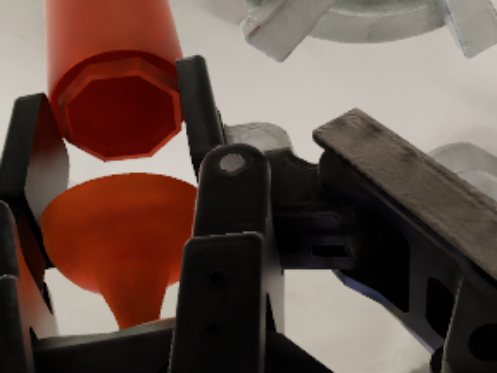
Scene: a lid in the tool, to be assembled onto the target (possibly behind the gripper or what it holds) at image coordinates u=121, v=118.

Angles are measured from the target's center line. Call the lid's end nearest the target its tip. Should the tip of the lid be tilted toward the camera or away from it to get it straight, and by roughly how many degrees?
Away from the camera, 6°
